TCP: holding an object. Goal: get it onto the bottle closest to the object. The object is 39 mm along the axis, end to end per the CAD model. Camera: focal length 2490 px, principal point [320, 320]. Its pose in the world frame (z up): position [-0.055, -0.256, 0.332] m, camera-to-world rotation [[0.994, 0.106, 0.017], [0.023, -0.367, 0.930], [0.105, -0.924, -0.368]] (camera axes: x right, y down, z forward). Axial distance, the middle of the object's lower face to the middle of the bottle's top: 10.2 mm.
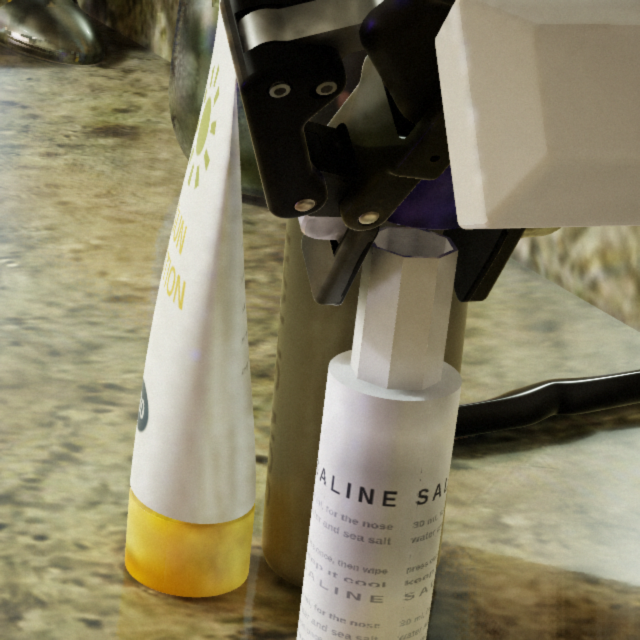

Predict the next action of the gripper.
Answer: Swing the object's top 3° to the left and 4° further from the camera, pivoting on its bottom. Shift the object 1 mm to the right and 2 mm nearer to the camera. Then guide it straight on.

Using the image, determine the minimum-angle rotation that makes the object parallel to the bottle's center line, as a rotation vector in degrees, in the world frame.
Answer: [-4, -3, 0]

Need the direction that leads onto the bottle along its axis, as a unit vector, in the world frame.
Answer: [0.00, 0.00, -1.00]

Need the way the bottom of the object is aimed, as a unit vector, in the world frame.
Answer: [-0.04, 0.07, -1.00]

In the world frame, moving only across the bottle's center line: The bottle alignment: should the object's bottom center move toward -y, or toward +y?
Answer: -y

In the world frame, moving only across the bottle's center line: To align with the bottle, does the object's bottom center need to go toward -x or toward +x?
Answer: +x

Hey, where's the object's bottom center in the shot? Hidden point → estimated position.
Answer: [414, 201]

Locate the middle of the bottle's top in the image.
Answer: [412, 242]

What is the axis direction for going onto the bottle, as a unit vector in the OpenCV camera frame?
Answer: [-0.11, 0.92, 0.37]

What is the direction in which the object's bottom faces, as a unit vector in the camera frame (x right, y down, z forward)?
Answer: [-0.15, 0.89, 0.43]

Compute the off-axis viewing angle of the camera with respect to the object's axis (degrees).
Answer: 68

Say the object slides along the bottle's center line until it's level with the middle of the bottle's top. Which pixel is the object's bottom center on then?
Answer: [409, 239]

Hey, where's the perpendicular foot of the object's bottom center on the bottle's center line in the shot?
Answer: [416, 204]
